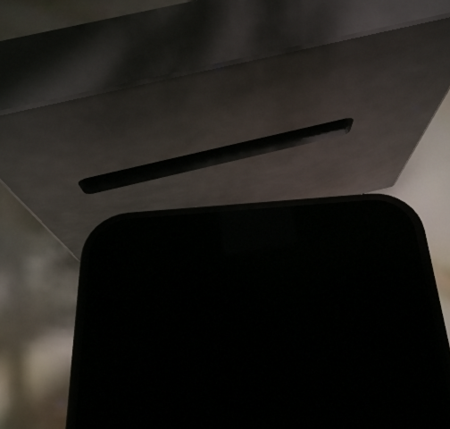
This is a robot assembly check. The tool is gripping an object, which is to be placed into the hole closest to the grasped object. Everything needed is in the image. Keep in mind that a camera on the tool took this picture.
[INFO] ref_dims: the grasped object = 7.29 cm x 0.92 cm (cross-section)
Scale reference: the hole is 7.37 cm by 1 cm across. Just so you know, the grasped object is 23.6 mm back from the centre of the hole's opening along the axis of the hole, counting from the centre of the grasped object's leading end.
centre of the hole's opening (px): (219, 156)
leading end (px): (249, 209)
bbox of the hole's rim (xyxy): [75, 116, 354, 195]
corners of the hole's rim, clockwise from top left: (75, 180), (354, 116), (349, 134), (85, 195)
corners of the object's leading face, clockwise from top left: (103, 211), (395, 188), (389, 208), (114, 229)
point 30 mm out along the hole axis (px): (247, 262)
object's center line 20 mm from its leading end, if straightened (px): (273, 295)
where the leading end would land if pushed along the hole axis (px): (224, 118)
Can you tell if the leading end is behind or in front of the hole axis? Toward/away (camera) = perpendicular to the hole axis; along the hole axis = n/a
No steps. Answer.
in front
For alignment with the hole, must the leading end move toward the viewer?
no
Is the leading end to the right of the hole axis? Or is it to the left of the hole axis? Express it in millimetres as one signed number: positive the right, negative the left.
3.8
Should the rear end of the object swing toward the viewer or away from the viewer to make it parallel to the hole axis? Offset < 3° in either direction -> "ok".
away
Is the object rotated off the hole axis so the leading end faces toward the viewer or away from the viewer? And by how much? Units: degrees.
10° away
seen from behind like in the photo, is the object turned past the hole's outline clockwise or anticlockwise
anticlockwise
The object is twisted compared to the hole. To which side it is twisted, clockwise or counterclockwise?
Counterclockwise
